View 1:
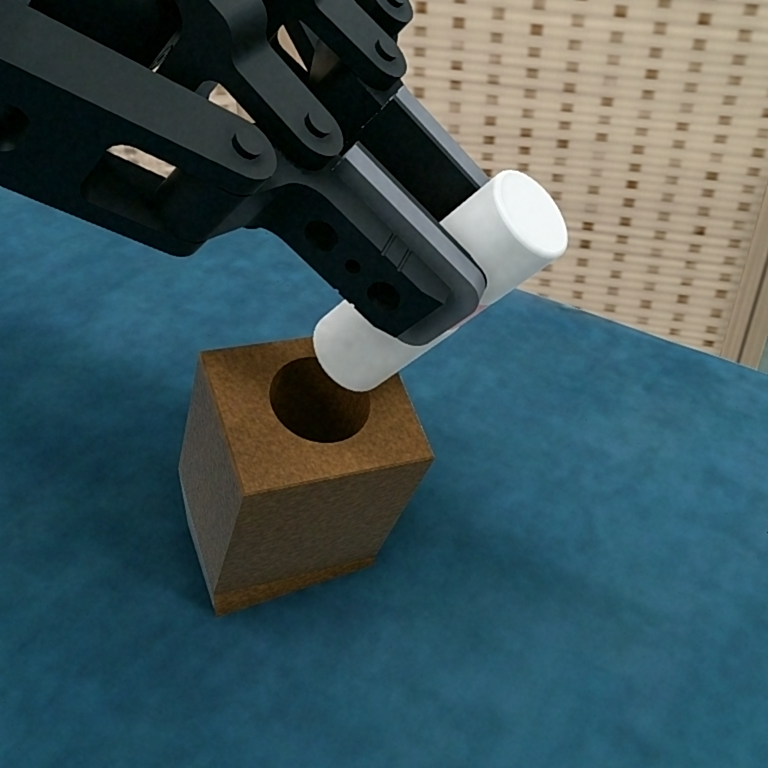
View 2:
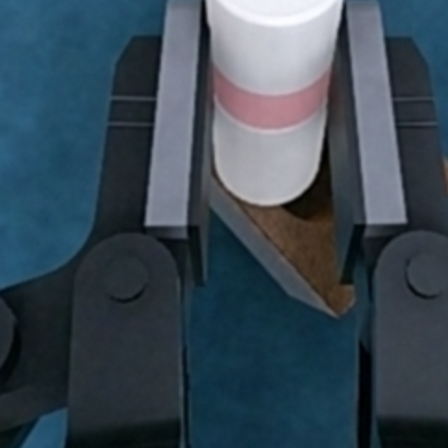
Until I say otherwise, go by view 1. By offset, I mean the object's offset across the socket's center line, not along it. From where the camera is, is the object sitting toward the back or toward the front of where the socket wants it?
back
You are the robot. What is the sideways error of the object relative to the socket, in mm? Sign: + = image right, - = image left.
+2.0 mm
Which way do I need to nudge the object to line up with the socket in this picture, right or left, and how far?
Left, 2.0 mm
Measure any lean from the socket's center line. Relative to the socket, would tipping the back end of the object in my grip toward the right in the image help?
No
